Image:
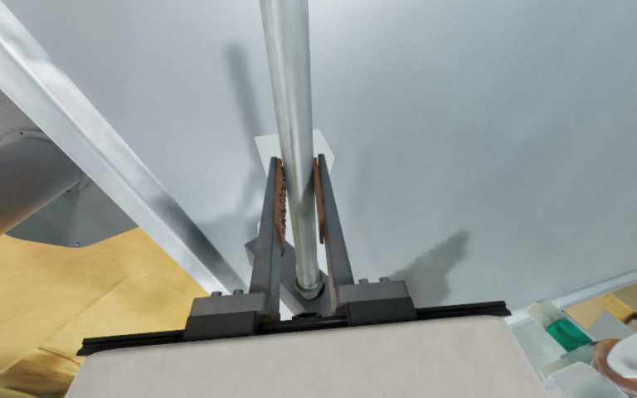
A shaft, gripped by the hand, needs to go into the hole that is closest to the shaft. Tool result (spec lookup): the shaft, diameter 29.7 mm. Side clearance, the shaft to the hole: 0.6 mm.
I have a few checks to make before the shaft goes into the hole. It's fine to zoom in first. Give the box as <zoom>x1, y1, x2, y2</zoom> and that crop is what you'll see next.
<zoom>240, 180, 380, 320</zoom>
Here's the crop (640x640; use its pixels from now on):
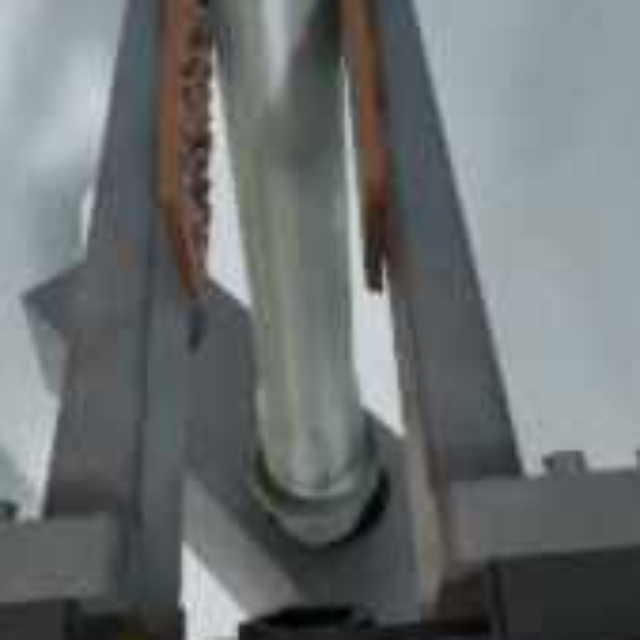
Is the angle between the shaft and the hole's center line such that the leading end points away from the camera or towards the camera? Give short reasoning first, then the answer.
If it were straight, the shaft would be seen about 35° from end-on
It's seen about 27° from end-on
Its rear end leans 35 - 27 = 8° towards the camera, so its leading end points away from the camera
=> away
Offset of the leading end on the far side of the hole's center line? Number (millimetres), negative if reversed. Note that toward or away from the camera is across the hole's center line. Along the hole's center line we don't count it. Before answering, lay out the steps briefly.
Leading end at (319, 502), hole at (327, 488)
Gap along the axis ≈ 1.8 mm
Pushed straight in, it lands at (319, 507)
Its miss has a component of 18.1 px towards the camera
Scale that way ≈ 3.59 px/mm
Offset = 18.1 / 3.59 = 5.0 mm
=> -5.0
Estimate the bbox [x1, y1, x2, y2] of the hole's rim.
[264, 436, 389, 545]
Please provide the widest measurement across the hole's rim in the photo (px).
126 px
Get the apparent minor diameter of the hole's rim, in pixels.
108 px
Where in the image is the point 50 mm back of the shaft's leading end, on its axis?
(308, 386)
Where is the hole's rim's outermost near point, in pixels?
(331, 545)
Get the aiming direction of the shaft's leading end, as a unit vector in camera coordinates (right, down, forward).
[0.02, 0.75, 0.66]
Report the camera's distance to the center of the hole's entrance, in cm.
27.2 cm
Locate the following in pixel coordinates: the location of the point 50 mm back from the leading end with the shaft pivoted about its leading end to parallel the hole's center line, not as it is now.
(308, 358)
